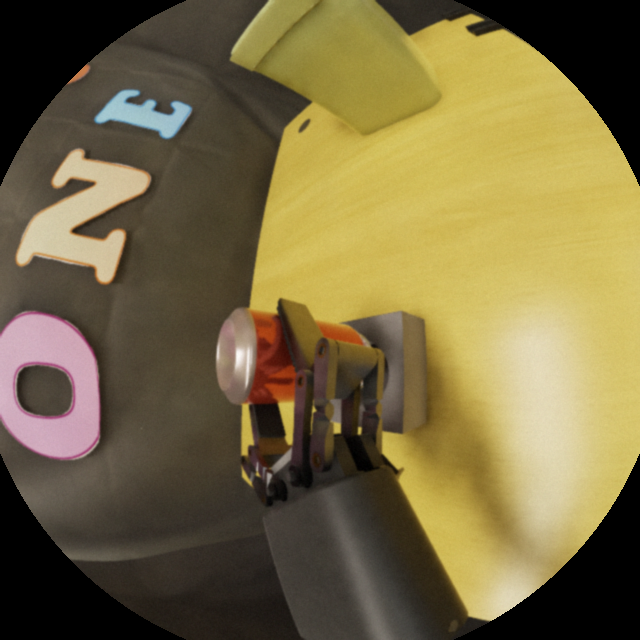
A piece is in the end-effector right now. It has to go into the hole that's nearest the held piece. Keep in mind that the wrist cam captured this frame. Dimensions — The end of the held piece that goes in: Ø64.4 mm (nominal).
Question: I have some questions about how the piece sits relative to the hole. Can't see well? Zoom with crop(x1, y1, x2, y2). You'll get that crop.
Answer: crop(150, 200, 460, 510)
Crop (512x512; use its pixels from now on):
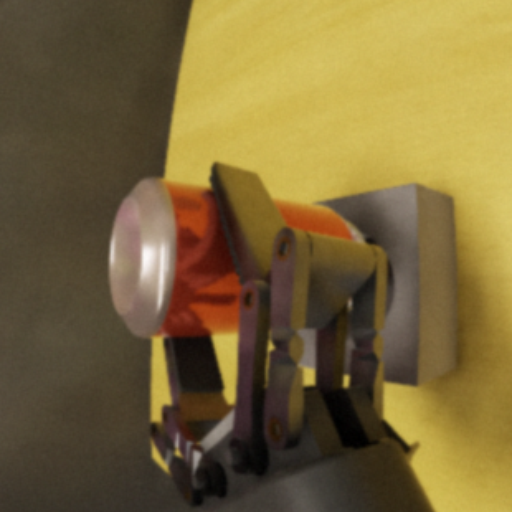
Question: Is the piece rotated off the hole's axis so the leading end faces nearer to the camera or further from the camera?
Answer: nearer
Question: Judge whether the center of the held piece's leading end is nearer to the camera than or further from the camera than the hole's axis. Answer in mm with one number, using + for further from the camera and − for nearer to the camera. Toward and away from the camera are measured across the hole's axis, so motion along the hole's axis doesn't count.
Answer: -10
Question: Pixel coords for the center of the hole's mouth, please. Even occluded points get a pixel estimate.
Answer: (347, 286)
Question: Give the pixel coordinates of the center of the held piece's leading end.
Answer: (332, 266)
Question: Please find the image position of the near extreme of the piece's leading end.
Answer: (370, 265)
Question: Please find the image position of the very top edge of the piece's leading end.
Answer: (333, 218)
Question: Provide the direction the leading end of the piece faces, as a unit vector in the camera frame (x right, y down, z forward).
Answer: [0.79, 0.14, 0.60]
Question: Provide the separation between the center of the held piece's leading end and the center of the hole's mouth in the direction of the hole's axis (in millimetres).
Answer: 26 mm
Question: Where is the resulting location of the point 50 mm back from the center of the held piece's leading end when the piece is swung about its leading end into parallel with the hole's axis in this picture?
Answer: (262, 263)
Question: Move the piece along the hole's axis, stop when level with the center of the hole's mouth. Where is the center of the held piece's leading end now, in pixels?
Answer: (360, 267)
